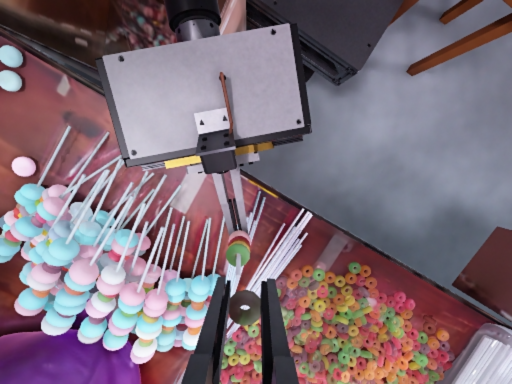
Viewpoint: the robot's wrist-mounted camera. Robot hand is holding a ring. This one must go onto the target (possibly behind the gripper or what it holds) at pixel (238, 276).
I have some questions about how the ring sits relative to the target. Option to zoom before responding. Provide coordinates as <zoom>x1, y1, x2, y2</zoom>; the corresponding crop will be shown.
<zoom>190, 240, 290, 340</zoom>
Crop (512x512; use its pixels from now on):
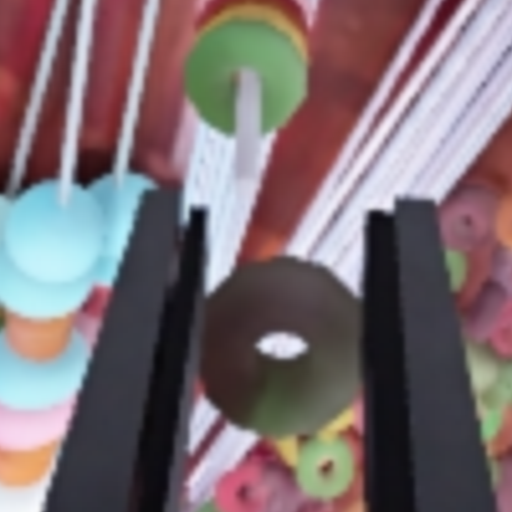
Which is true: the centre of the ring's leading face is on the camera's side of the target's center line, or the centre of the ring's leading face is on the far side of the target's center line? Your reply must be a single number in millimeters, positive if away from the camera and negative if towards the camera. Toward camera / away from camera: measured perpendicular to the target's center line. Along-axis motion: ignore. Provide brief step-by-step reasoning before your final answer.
Leading end at (283, 322), target at (246, 189)
Gap along the axis ≈ 22.6 mm
Pushed straight on, it lands at (278, 210)
Its miss has a component of 23.2 px away from the camera
Scale that way ≈ 7.63 px/mm
Offset = 23.2 / 7.63 = 3.0 mm
Final answer: 3.0
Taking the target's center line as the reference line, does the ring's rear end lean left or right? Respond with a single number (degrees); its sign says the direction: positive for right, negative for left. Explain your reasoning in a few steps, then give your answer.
Leading end at (283, 322)
10 mm back along its center line: (280, 387)
If it were straight, that would be at (286, 384)
The difference has a component of 5.8 px left
At about 10.36 px/mm, that's 5.8 / 10.36 = 0.6 mm
Its rear end leans asin(0.6 / 10) = 3° that way, so its leading end points right
Final answer: -3
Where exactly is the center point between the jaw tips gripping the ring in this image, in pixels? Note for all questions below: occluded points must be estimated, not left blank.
(286, 252)
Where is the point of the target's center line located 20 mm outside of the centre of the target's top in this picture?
(245, 283)
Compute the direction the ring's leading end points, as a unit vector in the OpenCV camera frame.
[-0.01, -0.18, 0.98]
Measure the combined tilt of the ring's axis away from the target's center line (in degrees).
3°
